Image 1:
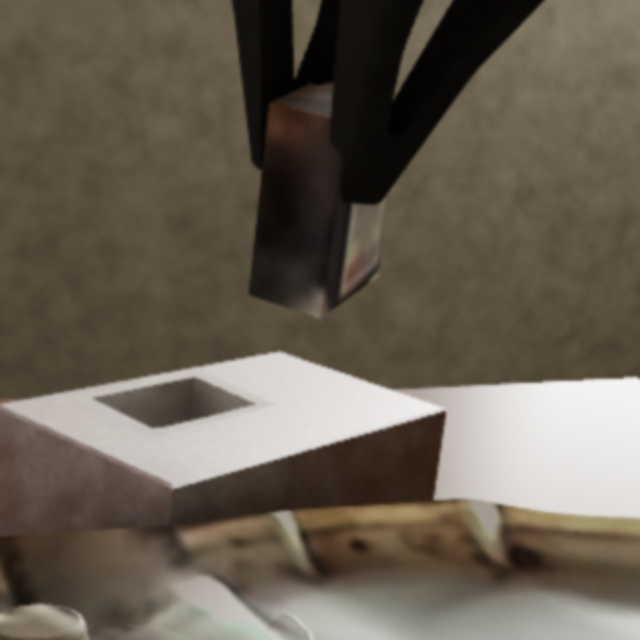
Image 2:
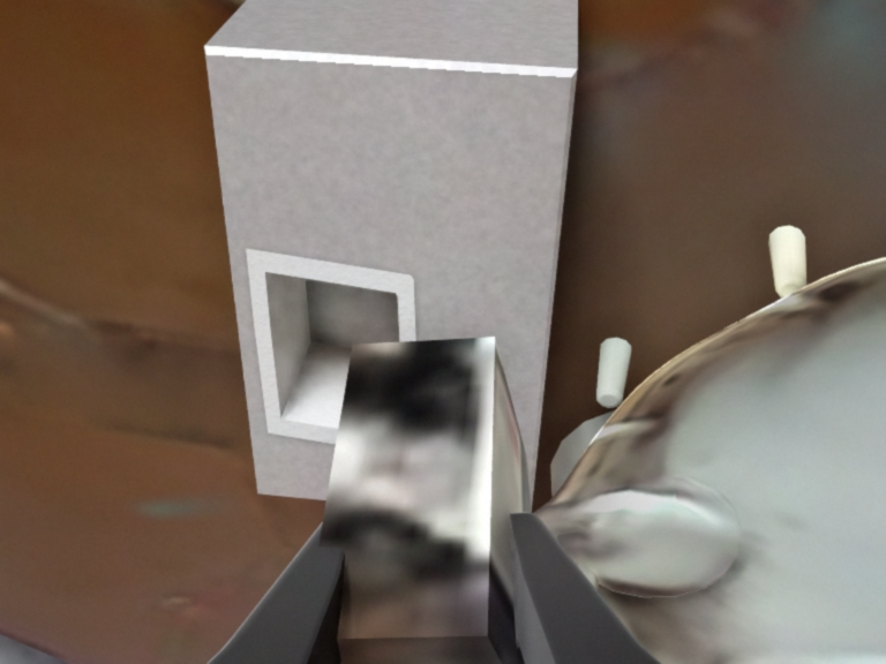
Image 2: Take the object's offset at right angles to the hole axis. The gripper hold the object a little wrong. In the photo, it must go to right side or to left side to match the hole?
Left side
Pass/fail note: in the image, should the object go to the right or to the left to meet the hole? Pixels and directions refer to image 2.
To the left
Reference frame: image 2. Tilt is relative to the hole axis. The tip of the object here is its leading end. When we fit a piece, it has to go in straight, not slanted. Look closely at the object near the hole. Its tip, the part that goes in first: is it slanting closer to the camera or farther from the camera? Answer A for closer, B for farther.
A
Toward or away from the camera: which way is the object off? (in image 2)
Toward the camera
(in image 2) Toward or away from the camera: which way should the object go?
Away from the camera
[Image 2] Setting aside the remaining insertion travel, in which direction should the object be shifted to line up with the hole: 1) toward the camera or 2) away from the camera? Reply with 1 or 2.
2
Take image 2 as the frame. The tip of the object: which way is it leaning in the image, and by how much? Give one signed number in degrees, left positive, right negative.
7°
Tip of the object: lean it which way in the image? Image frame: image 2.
Right
